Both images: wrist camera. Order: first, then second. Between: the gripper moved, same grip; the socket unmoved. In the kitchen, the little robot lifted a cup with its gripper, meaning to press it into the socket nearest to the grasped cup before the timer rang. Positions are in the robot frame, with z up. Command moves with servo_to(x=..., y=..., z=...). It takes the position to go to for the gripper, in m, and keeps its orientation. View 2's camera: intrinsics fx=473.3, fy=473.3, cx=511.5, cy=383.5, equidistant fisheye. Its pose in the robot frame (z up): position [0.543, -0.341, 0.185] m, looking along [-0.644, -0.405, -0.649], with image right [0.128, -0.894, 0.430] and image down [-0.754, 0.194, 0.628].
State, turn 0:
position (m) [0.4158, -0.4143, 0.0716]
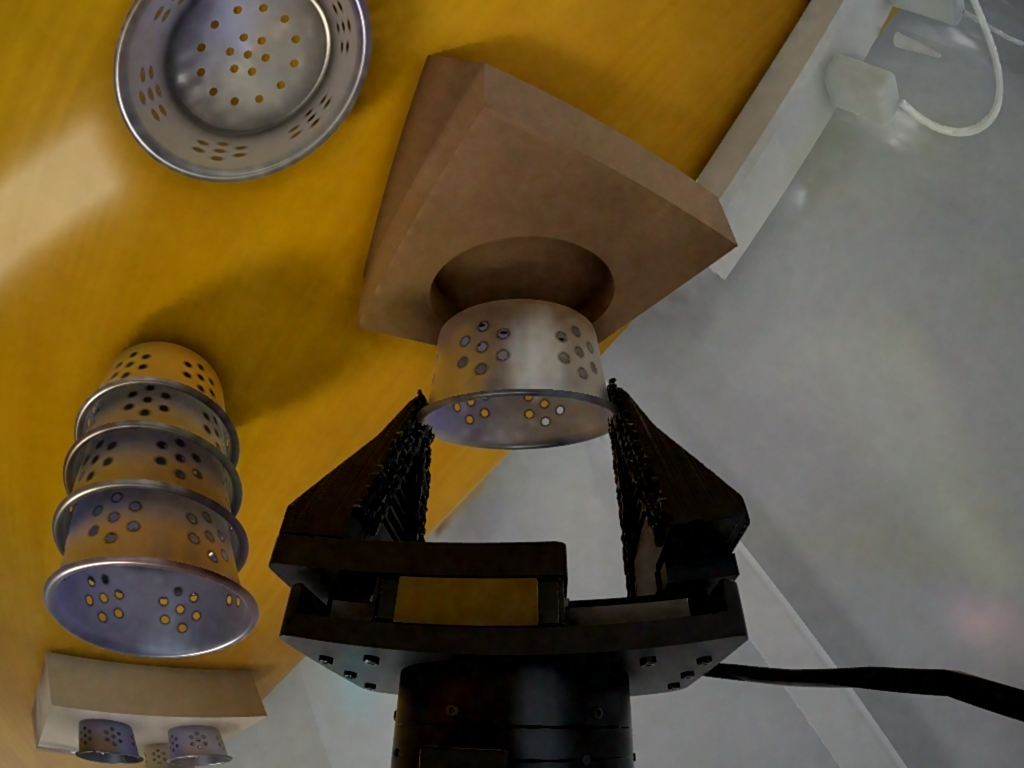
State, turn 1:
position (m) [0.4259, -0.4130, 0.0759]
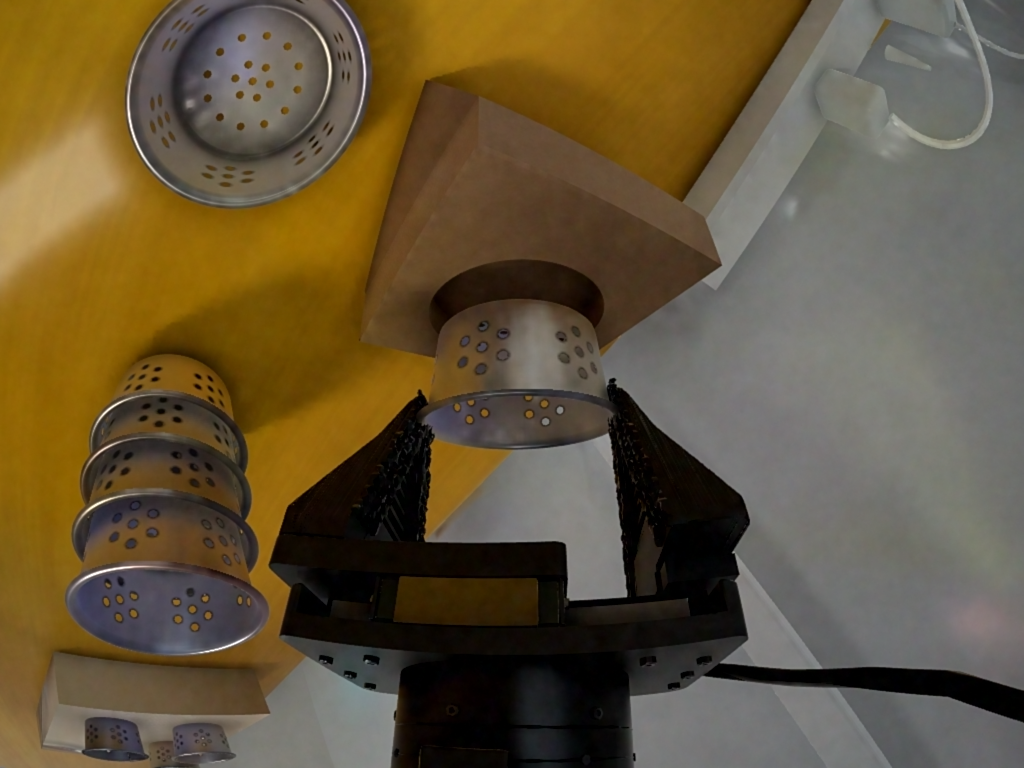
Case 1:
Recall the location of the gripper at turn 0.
[0.4158, -0.4143, 0.0716]
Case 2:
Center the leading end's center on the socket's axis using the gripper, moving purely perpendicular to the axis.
servo_to(x=0.4316, y=-0.4113, z=0.0780)
